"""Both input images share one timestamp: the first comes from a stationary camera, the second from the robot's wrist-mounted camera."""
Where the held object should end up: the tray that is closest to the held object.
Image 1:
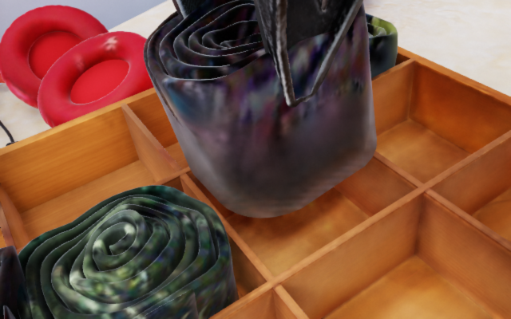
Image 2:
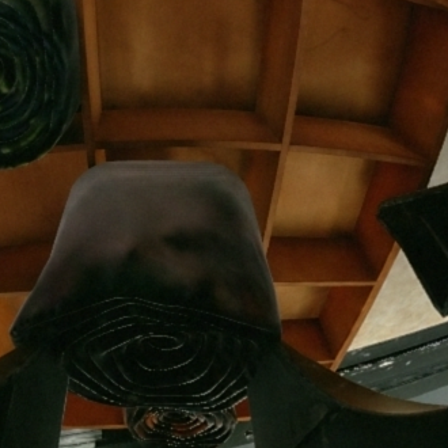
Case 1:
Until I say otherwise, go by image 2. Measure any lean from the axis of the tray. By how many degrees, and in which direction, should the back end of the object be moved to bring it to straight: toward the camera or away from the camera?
5°, toward the camera
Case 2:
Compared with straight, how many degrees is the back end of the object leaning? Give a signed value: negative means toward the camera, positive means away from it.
+5°
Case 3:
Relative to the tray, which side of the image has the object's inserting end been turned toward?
Right
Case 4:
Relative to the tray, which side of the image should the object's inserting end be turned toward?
Left
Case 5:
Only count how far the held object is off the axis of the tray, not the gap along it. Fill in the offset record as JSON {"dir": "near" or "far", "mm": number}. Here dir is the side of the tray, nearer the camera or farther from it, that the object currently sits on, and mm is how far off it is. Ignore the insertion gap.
{"dir": "near", "mm": 3.0}
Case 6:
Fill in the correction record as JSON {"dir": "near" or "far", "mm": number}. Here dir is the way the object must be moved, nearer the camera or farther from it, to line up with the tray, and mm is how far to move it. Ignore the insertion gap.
{"dir": "far", "mm": 3.0}
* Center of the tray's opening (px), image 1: [295, 179]
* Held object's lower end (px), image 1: [279, 148]
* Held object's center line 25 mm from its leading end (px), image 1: [268, 107]
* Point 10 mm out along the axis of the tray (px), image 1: [294, 163]
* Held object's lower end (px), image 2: [158, 235]
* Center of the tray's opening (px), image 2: [186, 224]
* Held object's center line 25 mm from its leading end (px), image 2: [157, 275]
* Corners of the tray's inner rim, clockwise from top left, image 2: [94, 149], [281, 149], [254, 283], [109, 288]
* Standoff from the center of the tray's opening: 9.9 mm
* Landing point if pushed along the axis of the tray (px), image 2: [157, 223]
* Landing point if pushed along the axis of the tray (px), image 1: [280, 164]
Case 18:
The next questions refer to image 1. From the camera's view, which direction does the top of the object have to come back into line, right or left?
Right
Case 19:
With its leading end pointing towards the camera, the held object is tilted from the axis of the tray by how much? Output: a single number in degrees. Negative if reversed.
0
